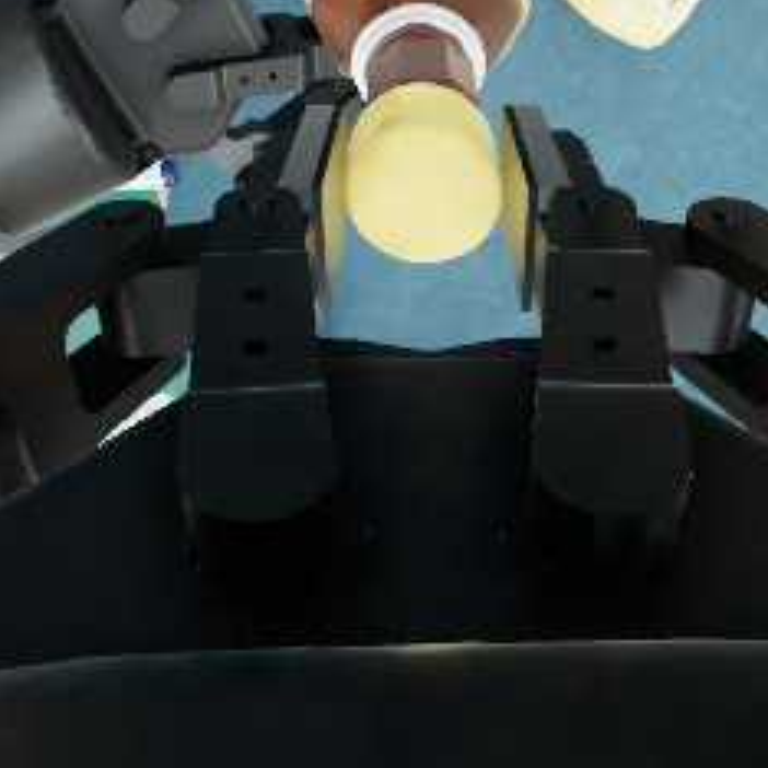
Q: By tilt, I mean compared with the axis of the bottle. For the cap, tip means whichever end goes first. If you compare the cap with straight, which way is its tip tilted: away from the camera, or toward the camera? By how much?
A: Away from the camera, 15 degrees
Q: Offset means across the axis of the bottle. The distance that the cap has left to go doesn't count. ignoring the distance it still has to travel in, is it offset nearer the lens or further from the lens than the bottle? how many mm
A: further from the lens, 2.5 mm
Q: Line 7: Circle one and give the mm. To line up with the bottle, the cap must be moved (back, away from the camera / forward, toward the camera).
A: Forward, toward the camera, 2.5 mm
